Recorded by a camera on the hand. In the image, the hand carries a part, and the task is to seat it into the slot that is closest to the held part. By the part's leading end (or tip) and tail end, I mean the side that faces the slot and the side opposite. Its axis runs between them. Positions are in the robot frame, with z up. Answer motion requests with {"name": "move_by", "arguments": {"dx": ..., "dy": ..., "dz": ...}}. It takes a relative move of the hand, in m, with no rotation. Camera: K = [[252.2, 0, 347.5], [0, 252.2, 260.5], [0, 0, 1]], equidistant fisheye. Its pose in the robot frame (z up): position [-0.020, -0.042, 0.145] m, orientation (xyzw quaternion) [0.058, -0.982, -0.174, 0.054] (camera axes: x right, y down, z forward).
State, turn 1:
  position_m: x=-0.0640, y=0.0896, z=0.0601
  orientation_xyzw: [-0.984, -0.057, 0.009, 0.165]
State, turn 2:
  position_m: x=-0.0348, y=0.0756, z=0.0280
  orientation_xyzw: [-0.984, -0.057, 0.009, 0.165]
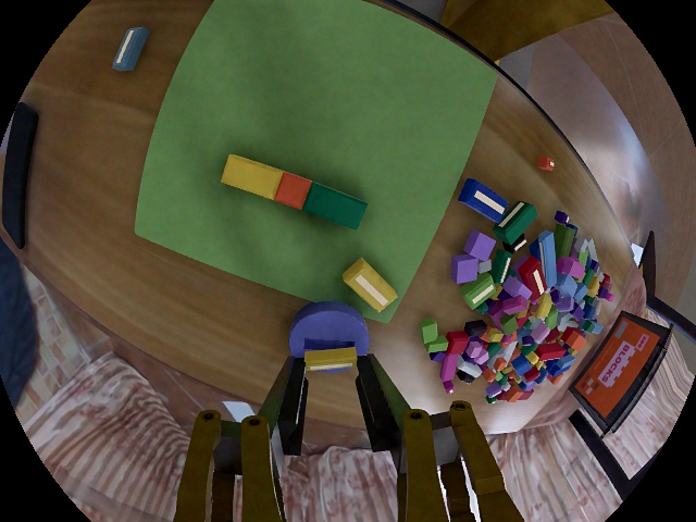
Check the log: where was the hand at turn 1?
x=-0.0640, y=0.0896, z=0.0601
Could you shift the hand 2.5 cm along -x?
{"name": "move_by", "arguments": {"dx": -0.0250, "dy": 0.0000, "dz": 0.0000}}
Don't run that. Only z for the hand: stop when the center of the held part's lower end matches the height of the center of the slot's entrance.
{"name": "move_by", "arguments": {"dx": 0.0000, "dy": 0.0000, "dz": -0.0061}}
